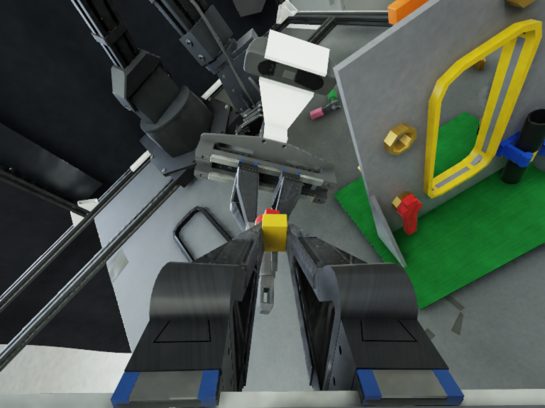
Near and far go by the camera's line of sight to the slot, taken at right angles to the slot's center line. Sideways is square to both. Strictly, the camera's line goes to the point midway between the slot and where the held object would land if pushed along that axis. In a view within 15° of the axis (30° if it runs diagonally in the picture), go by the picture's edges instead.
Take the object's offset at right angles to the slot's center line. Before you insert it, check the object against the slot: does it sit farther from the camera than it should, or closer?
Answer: Farther
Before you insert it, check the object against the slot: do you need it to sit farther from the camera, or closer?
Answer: Closer
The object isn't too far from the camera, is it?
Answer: Yes, it is.
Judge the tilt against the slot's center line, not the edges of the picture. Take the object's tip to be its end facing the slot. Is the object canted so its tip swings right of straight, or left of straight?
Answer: Right
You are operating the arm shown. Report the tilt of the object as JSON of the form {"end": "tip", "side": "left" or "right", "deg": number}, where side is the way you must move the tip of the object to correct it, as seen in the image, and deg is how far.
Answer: {"end": "tip", "side": "left", "deg": 13}
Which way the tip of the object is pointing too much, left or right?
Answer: It points too much to the right.
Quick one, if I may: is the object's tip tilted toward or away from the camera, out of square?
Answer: Away
